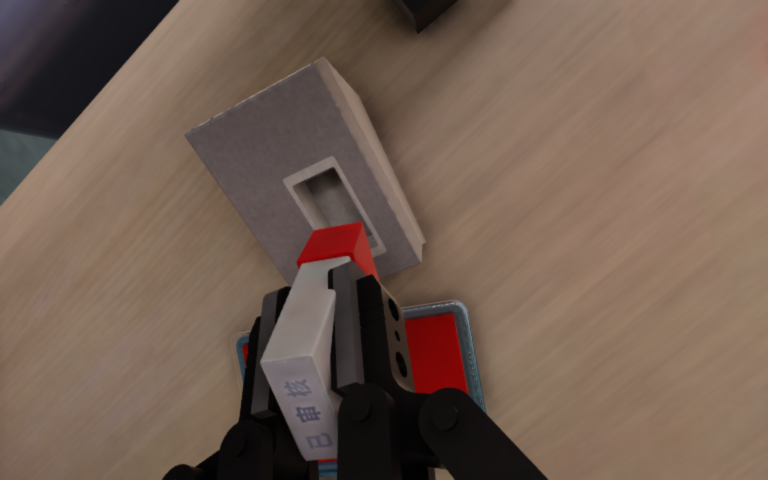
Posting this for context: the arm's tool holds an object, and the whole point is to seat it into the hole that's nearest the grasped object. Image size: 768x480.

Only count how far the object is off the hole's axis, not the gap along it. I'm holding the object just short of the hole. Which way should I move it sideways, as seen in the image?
Left.

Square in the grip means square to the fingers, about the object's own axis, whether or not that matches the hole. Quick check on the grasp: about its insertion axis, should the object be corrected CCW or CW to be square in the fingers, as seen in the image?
CCW

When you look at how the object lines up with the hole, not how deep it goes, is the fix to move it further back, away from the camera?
No

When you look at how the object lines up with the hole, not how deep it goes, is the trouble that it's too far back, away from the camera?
Yes

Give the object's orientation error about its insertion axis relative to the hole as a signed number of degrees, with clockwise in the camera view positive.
13°

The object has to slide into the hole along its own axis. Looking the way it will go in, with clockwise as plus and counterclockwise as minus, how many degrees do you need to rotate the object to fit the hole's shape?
-13°

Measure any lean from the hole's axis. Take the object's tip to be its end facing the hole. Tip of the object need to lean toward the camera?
Yes

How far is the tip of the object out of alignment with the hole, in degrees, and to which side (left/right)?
2 degrees, right
